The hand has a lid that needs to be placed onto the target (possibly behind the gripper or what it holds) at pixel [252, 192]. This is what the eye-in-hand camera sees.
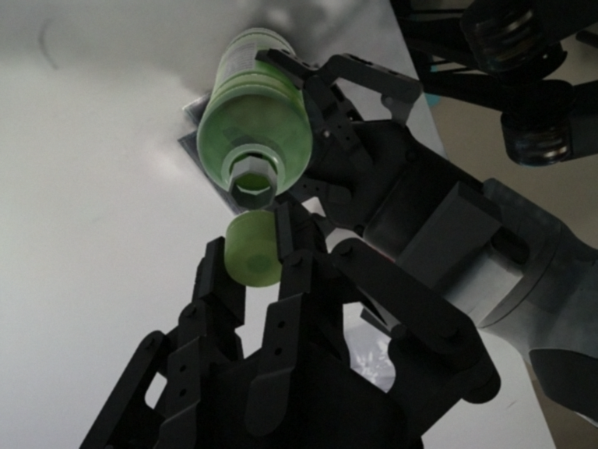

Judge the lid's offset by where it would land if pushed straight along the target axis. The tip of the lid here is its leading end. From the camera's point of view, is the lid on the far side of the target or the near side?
The far side
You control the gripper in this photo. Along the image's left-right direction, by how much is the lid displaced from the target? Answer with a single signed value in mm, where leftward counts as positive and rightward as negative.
-3.8 mm
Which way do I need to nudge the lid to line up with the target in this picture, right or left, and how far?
Left, 3.8 mm
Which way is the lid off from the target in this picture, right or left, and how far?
Right, 3.8 mm
